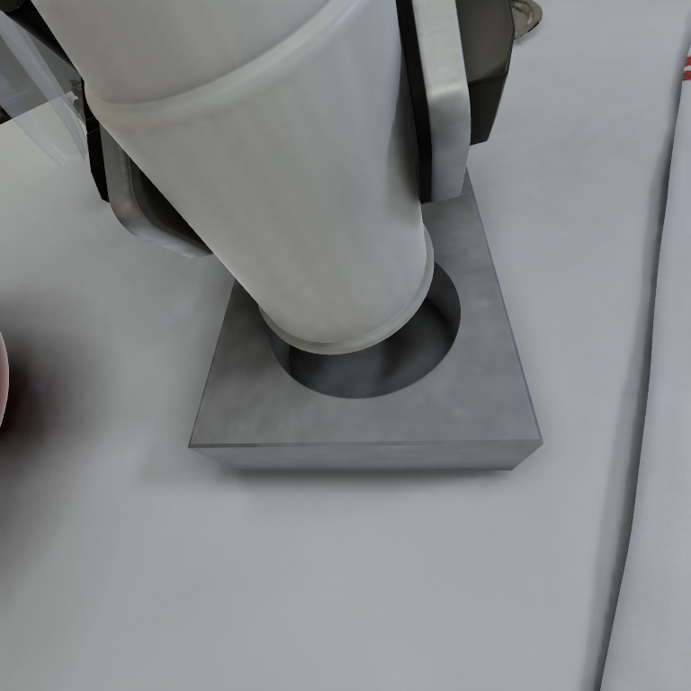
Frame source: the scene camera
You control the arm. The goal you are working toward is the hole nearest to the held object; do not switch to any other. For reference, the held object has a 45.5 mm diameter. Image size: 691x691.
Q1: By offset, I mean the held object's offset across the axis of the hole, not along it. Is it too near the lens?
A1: No
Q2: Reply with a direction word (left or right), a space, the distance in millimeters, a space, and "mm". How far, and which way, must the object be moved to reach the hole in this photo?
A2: right 2.4 mm
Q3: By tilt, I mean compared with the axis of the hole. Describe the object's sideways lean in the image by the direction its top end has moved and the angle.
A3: Left, 7°
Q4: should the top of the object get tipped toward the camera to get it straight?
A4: no
